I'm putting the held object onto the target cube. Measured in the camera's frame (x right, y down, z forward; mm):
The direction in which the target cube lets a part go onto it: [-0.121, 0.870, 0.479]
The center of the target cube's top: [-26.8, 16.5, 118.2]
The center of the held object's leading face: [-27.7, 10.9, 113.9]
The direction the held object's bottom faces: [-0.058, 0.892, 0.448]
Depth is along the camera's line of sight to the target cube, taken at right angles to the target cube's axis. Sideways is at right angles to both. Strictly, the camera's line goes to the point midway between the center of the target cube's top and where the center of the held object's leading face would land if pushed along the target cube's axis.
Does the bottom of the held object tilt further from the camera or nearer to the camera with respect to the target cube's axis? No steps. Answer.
Nearer
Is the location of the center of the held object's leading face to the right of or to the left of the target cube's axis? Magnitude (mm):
Left, 2 mm
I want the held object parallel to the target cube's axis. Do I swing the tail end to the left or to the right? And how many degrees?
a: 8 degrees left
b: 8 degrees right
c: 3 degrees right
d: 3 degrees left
c
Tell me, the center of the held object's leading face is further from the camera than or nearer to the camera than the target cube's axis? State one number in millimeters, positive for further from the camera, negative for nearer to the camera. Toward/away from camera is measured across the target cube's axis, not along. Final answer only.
-1
